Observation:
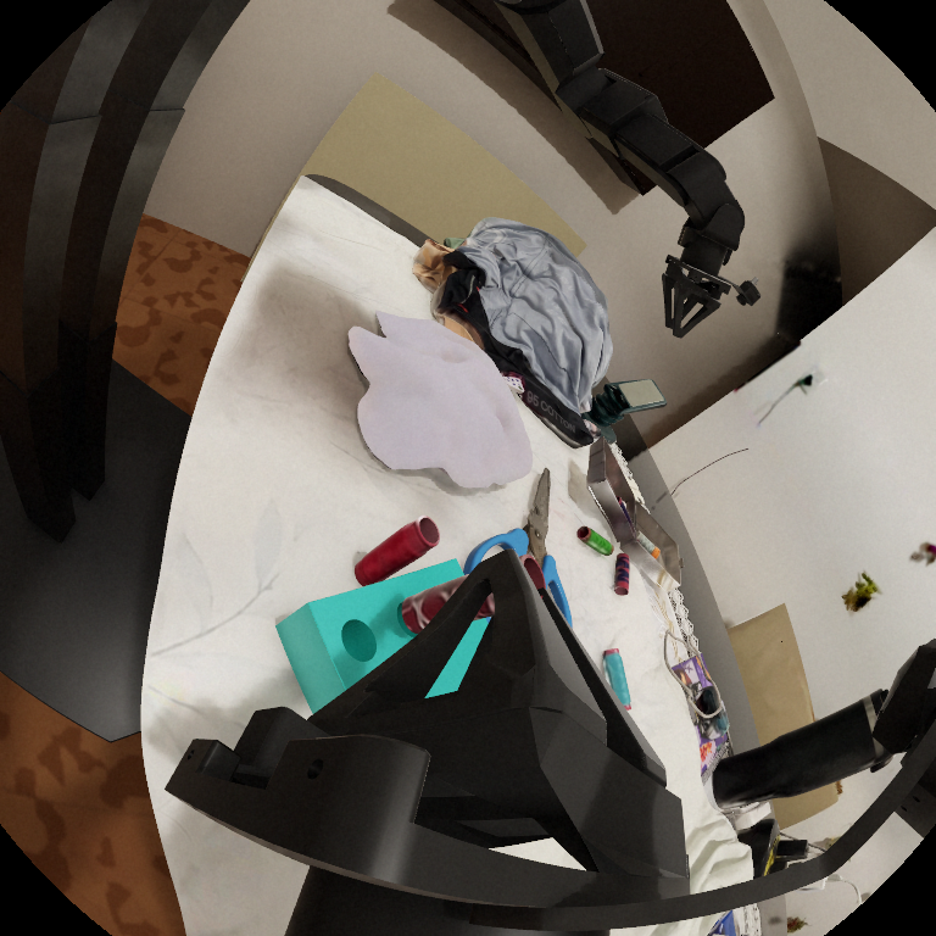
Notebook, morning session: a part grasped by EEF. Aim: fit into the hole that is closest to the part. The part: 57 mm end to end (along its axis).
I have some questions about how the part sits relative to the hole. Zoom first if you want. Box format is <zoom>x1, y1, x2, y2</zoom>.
<zoom>320, 560, 450, 690</zoom>
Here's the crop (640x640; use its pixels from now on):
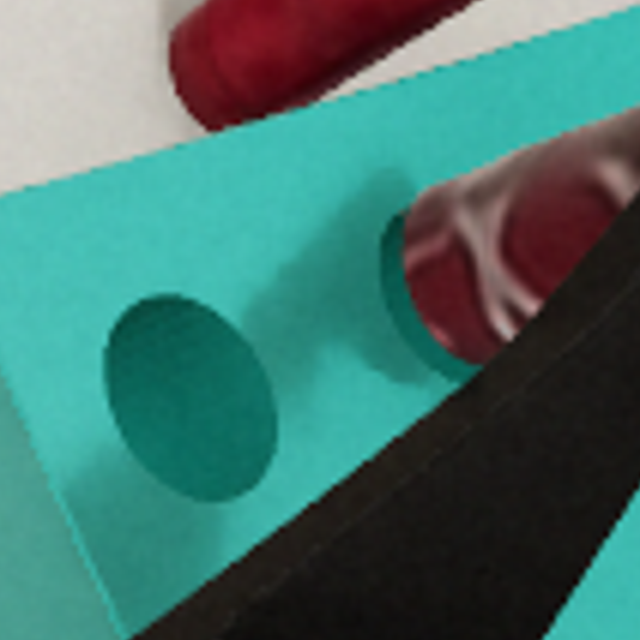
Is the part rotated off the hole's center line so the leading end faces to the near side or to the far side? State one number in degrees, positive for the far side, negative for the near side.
-3
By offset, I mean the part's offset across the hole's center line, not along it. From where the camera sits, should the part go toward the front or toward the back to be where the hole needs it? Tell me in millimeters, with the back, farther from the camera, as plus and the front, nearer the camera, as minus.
+6.7 mm
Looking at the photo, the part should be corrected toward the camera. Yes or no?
No
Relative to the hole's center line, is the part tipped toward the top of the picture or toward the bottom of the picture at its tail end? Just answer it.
Down
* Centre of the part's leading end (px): (463, 276)
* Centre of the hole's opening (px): (453, 293)
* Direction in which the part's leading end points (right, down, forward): [-0.74, 0.43, 0.52]
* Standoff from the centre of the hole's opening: 10.3 mm
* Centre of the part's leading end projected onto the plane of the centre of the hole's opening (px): (392, 308)
